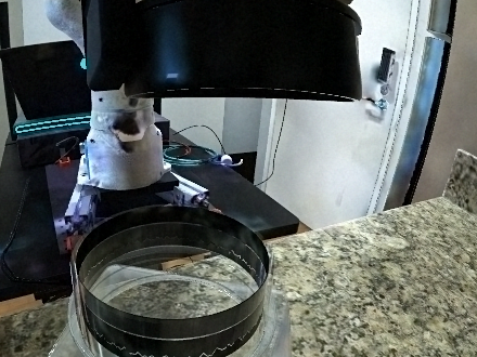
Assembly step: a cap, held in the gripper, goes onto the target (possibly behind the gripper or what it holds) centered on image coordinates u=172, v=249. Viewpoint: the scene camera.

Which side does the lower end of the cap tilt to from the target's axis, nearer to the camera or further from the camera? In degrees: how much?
11 degrees nearer

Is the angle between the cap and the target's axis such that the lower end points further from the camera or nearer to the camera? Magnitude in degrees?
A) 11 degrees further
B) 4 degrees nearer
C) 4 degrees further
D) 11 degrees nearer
D

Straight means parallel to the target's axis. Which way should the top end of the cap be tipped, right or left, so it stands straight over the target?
It should be tipped right.

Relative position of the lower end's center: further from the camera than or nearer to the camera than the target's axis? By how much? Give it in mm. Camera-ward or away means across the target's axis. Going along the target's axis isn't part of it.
16.6 mm further

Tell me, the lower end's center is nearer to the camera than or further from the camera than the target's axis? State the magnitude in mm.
16.6 mm further

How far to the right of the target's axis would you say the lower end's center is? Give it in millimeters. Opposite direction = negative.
14.3

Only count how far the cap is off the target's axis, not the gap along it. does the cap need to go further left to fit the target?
yes

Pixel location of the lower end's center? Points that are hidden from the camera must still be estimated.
(243, 94)

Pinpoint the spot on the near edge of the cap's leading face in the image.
(255, 87)

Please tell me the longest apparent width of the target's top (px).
206

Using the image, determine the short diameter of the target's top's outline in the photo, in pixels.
120

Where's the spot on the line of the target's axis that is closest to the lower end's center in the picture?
(174, 101)

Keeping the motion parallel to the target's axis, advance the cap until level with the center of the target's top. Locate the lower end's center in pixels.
(230, 219)
